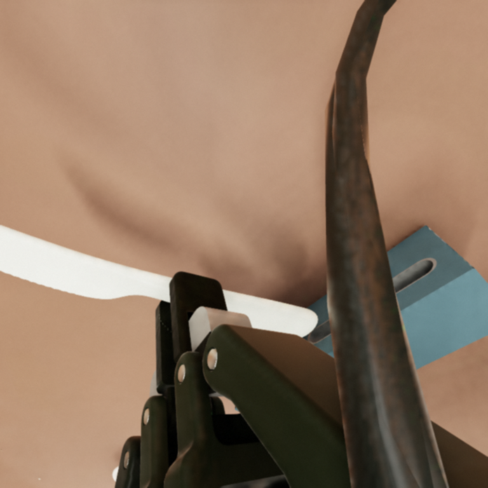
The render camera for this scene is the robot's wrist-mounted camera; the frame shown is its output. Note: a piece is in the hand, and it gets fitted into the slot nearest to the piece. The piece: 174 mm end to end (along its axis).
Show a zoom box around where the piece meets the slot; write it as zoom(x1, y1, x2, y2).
zoom(190, 190, 390, 390)
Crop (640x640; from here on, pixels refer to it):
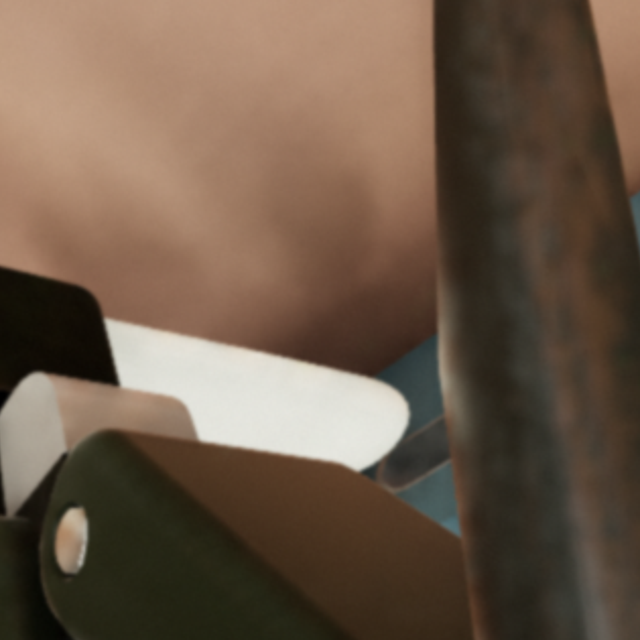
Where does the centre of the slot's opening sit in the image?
(438, 442)
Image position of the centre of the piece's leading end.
(387, 443)
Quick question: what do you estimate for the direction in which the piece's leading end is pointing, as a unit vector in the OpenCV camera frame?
[0.83, 0.33, 0.45]
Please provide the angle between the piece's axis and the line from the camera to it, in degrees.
46°
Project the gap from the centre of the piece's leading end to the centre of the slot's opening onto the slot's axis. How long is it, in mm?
8 mm
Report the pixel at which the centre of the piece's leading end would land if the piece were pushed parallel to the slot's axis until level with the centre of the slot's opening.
(418, 466)
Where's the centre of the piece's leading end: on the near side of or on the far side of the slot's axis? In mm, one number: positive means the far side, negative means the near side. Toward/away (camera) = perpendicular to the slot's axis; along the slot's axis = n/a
1
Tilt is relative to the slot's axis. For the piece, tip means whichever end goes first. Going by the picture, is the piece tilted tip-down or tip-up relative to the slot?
tip-up
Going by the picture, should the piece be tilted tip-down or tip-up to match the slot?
tip-down
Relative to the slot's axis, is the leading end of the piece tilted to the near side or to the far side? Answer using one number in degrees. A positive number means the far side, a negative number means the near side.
8
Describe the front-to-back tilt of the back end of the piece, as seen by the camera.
Leaning toward the camera
